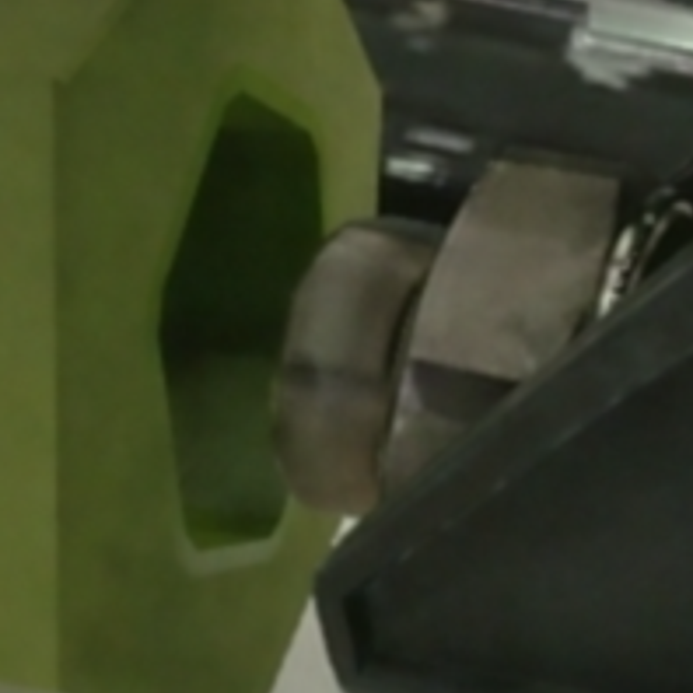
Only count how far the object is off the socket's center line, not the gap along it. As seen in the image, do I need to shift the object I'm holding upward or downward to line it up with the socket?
upward
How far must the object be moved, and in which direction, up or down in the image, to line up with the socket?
1.7 mm up
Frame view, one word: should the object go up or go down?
up
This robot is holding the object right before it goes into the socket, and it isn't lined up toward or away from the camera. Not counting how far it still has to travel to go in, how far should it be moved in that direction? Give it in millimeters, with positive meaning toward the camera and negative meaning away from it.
-4.0 mm
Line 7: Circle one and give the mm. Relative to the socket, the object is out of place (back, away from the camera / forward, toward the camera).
Forward, toward the camera, 4.0 mm
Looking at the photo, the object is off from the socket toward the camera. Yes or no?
Yes
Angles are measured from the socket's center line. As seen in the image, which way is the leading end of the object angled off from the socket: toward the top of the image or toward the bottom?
top
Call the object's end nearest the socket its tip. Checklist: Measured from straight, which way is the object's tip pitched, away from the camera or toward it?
The tip is pitched 5° away from the camera.
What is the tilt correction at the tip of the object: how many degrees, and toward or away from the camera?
5° toward the camera
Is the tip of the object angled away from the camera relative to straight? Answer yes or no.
yes
